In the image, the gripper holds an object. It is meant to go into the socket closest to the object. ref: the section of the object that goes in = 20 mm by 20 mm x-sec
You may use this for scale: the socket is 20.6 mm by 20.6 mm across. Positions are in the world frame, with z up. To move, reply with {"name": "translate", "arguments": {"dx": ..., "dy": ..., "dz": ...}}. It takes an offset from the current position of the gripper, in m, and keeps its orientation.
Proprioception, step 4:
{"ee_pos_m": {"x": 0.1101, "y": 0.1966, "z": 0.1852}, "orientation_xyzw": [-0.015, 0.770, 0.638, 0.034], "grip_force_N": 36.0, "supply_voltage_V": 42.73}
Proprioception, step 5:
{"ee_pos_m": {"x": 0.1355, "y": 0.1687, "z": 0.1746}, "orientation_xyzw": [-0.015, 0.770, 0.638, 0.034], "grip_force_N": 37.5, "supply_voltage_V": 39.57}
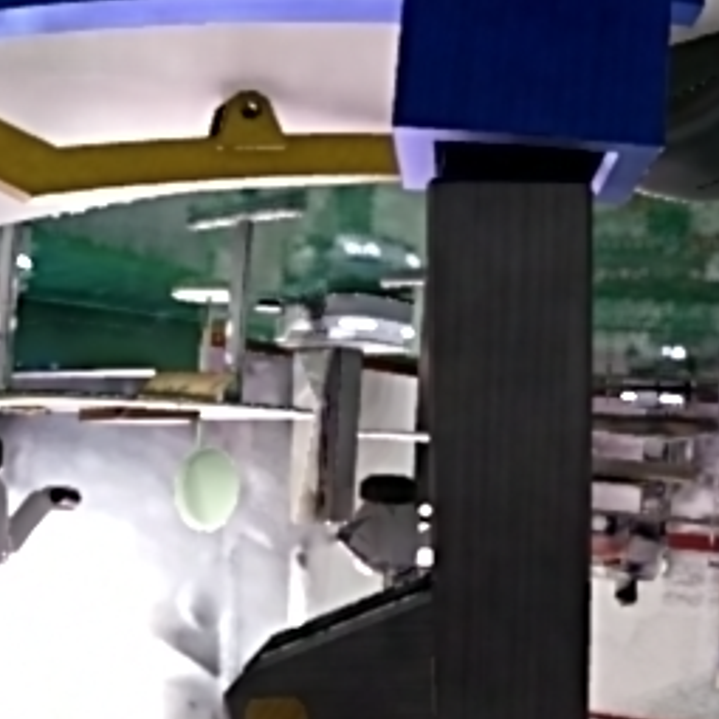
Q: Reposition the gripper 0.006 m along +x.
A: {"name": "translate", "arguments": {"dx": 0.0060, "dy": 0.0000, "dz": 0.0000}}
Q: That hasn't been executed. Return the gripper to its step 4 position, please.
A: {"name": "translate", "arguments": {"dx": -0.0254, "dy": 0.0279, "dz": 0.0106}}
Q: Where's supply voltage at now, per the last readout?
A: 39.57 V
